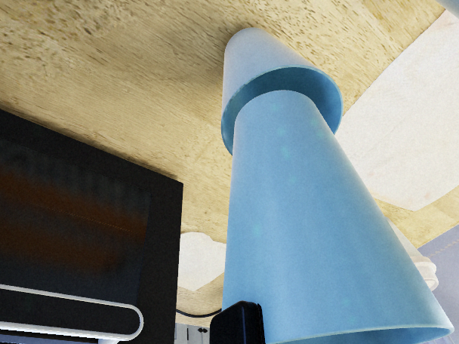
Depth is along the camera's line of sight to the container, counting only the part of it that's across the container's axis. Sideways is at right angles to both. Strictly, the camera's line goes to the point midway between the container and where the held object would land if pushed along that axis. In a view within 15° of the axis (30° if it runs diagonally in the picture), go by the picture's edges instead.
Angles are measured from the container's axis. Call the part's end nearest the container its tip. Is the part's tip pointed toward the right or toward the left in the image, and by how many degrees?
Toward the right, 7°

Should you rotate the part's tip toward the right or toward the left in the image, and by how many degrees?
Toward the left, 7°

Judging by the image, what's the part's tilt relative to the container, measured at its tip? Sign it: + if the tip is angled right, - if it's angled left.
7°

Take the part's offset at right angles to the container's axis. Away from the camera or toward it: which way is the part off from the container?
toward

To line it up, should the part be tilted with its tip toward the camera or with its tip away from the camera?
Tilt it 9° with its tip away from the camera.

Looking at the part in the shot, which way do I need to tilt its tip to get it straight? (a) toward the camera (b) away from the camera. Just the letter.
b

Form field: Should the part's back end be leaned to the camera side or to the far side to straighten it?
The back end should be leaned 9° to the camera side.

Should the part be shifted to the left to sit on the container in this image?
No
